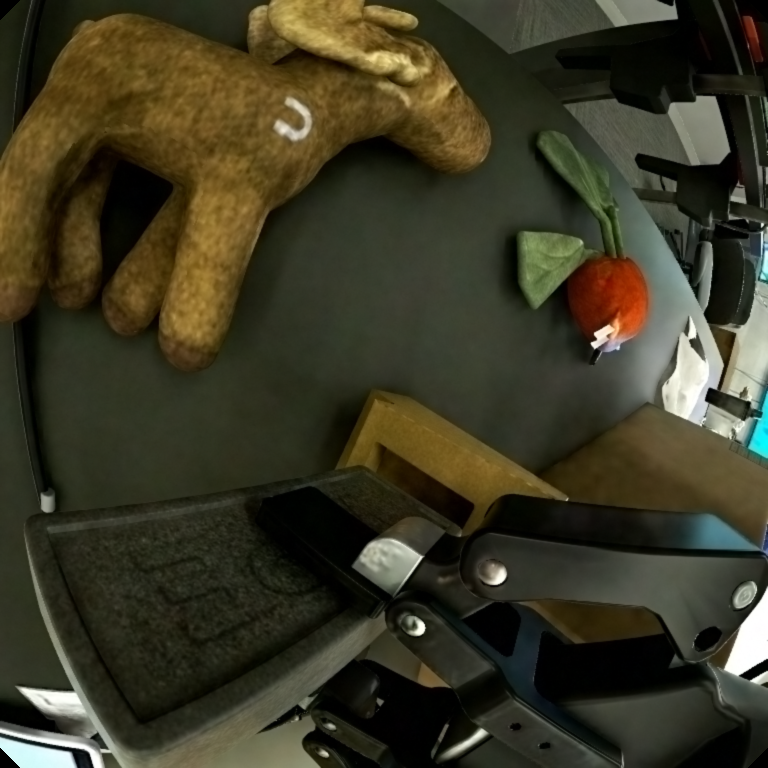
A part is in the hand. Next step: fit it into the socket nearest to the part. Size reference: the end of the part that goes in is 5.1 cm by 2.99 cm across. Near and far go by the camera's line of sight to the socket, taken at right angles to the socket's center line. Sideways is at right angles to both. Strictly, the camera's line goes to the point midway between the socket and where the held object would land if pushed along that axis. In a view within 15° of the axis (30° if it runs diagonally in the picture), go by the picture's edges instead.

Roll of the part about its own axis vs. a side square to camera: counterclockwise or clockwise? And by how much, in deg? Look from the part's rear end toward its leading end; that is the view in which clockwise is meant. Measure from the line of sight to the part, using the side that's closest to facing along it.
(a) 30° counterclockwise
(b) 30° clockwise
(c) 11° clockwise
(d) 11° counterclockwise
a
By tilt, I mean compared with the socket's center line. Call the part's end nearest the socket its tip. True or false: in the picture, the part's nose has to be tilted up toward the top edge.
False
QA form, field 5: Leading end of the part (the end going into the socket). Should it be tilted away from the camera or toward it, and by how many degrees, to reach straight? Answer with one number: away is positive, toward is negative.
-3°
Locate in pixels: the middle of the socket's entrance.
[405, 504]
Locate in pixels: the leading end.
[397, 522]
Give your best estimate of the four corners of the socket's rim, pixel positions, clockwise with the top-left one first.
[375, 440], [477, 502], [437, 571], [347, 502]
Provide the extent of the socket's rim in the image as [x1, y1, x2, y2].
[347, 440, 477, 571]
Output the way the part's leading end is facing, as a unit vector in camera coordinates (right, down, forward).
[0.49, 0.07, 0.87]
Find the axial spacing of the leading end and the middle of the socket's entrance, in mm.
8.4
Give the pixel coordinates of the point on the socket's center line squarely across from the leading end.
[395, 505]
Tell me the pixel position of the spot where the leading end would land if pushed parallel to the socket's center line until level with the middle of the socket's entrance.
[408, 520]
